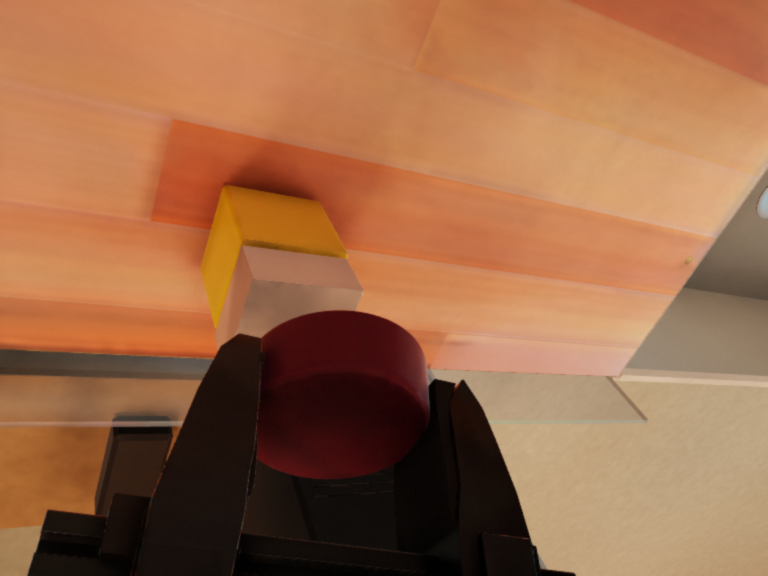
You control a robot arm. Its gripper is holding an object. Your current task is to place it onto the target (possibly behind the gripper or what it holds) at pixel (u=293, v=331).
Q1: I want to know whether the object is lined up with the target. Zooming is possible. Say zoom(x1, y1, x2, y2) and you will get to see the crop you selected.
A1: zoom(140, 220, 470, 550)
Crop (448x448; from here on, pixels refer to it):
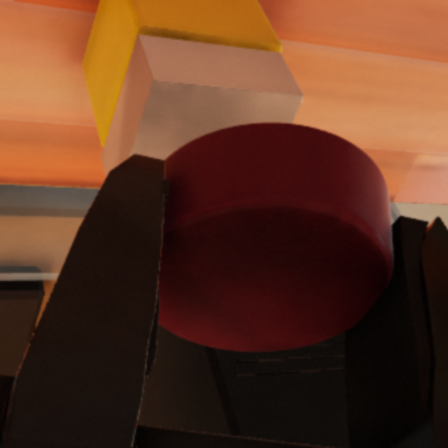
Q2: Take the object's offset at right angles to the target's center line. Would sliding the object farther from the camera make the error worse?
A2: No
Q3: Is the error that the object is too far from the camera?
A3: No
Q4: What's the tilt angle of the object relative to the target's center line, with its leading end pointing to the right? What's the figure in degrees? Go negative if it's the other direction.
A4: 17
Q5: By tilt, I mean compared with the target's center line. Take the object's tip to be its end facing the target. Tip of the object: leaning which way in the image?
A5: Right
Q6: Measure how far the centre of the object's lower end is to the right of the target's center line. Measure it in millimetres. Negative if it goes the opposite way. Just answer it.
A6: 6.0
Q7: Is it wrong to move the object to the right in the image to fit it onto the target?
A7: Yes
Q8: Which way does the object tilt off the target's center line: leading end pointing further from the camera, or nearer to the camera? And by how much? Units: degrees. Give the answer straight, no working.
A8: Nearer, 1 deg
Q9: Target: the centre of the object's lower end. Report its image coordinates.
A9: [267, 203]
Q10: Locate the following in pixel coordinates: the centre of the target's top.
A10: [208, 151]
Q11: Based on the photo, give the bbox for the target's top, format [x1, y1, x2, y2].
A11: [111, 79, 306, 213]
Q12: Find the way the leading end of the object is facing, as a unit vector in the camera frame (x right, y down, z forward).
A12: [-0.07, -0.69, 0.72]
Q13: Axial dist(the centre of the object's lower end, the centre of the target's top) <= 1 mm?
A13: No
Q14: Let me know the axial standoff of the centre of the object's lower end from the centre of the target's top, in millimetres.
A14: 19.0 mm
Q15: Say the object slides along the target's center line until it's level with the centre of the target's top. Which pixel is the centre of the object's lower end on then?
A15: [236, 132]
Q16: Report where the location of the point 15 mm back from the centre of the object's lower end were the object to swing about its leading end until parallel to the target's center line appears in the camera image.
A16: [295, 269]
